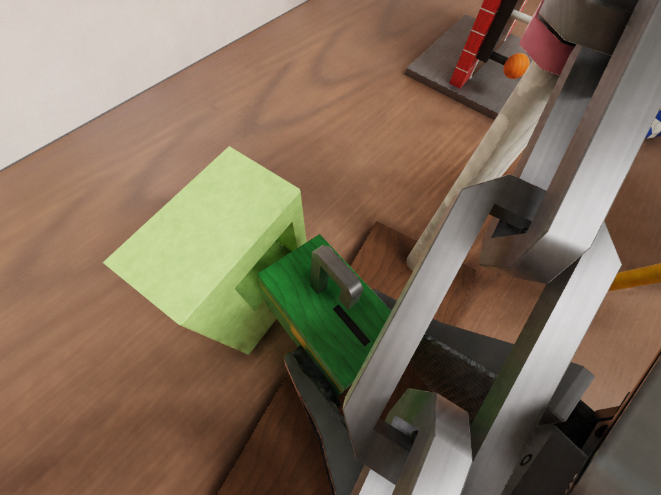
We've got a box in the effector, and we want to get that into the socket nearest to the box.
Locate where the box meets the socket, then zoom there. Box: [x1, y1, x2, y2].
[150, 130, 440, 420]
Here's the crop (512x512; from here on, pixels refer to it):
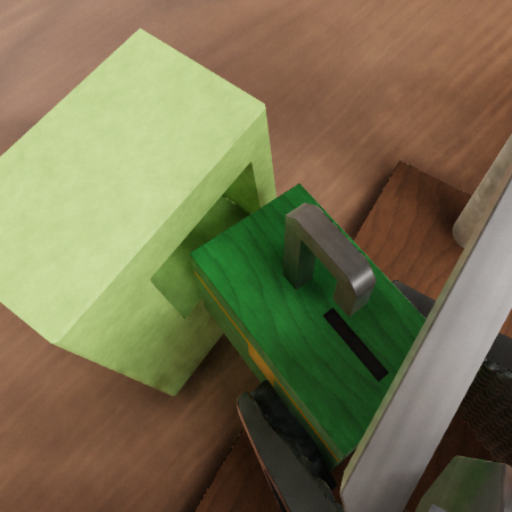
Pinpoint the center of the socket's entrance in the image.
(215, 246)
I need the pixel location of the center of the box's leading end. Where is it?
(249, 248)
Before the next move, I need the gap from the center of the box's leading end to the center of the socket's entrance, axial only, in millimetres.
7.2
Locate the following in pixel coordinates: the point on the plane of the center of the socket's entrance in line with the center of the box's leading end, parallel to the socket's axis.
(227, 233)
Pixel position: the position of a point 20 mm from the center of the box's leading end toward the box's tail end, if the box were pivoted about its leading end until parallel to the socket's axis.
(311, 291)
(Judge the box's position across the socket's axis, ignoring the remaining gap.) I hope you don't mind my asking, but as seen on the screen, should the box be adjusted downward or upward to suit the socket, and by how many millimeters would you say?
Downward, 4.5 mm
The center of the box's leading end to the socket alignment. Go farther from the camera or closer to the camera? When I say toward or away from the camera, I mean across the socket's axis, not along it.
Closer
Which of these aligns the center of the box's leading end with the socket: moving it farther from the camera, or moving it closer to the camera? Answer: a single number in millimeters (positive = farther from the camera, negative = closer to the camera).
-2.0
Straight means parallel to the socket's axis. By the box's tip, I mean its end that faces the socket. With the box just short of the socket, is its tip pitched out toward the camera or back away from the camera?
Back away from the camera
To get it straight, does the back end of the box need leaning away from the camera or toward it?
Away from the camera
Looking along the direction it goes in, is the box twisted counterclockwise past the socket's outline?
No.
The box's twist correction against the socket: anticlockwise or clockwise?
The twist correction is anticlockwise.
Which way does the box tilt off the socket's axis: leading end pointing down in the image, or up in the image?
Up
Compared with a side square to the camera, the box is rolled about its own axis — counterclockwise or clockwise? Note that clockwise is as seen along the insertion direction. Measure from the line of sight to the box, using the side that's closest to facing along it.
Clockwise
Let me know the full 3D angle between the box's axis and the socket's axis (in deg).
16
